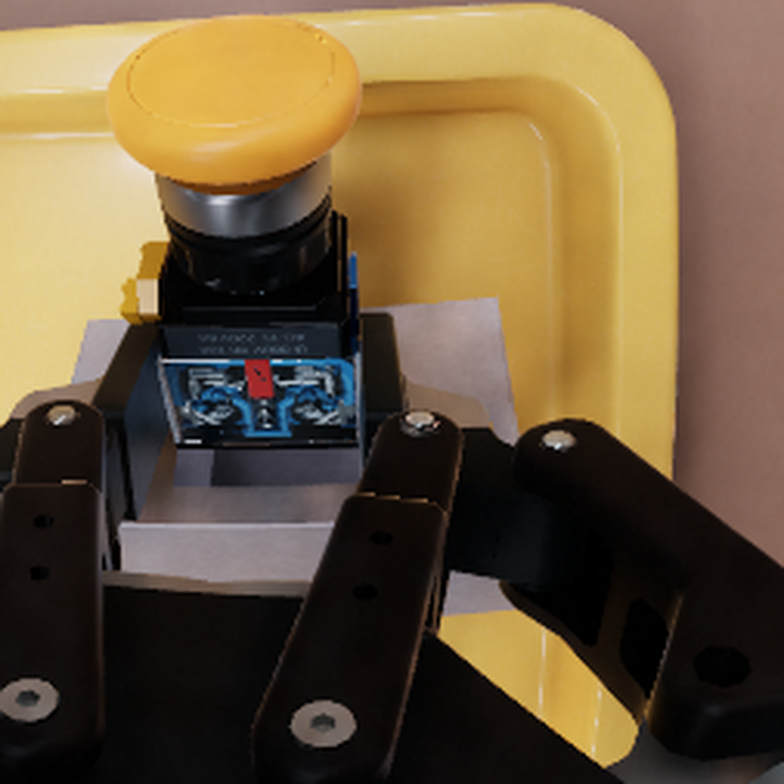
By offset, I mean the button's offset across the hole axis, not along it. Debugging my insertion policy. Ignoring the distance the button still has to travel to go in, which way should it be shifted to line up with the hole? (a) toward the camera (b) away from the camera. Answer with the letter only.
a
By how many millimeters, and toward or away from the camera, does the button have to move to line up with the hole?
4 mm toward the camera.
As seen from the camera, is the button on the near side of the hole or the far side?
far
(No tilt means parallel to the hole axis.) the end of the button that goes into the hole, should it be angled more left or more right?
right
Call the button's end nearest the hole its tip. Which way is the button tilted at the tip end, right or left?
Left
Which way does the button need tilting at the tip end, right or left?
Right
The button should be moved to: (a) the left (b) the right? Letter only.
a
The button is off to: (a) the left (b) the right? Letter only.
b
